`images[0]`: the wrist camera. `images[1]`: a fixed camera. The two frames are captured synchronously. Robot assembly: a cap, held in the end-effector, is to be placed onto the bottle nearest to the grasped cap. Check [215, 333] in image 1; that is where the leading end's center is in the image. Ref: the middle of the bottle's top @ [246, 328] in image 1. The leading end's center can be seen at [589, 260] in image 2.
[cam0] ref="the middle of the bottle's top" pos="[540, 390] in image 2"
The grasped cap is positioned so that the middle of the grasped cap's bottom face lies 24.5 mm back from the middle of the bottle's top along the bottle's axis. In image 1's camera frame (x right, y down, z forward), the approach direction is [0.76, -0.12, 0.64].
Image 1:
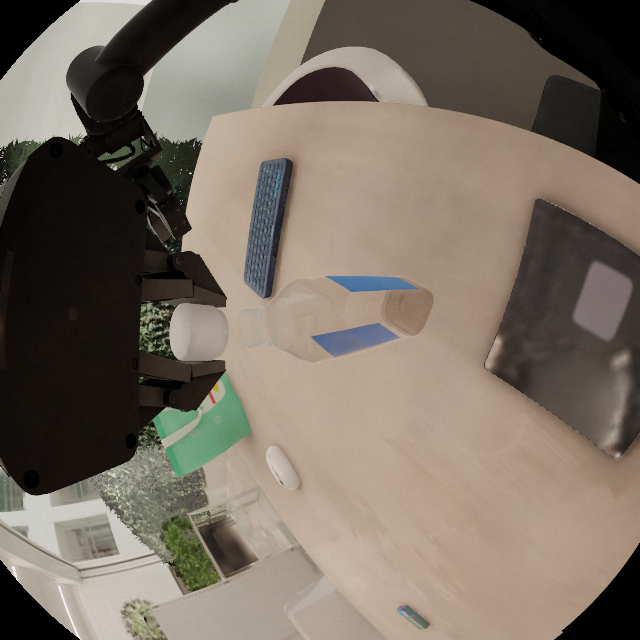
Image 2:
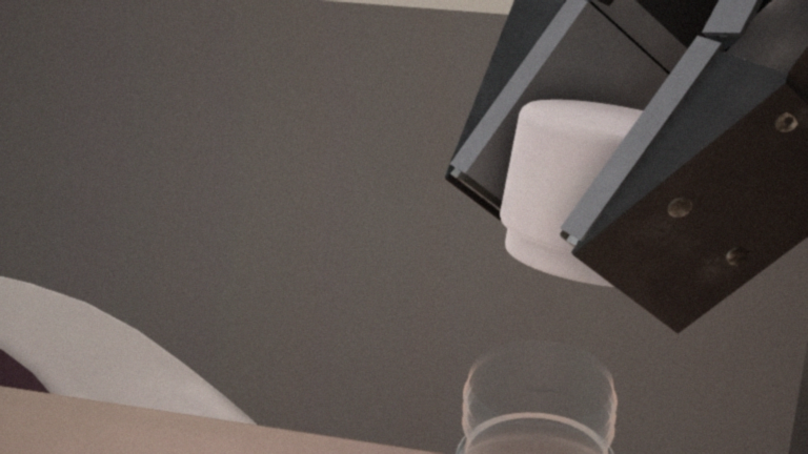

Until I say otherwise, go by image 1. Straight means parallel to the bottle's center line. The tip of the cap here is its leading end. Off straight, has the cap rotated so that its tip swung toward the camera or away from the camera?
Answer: Away from the camera

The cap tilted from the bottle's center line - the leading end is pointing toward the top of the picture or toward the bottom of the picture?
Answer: Down

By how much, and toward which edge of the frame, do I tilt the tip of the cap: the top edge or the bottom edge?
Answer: 9.4° toward the top edge

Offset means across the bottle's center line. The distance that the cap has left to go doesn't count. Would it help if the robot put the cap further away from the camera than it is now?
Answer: Yes

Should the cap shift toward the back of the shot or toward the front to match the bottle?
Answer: Toward the back
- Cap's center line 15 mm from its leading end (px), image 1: [193, 332]
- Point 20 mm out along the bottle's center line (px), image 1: [218, 332]
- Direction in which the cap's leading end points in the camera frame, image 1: [0.60, 0.07, 0.80]
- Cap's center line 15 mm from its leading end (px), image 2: [605, 174]
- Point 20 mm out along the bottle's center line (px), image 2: [546, 293]
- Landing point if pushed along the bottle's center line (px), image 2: [580, 379]
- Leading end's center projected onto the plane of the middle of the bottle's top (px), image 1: [251, 328]
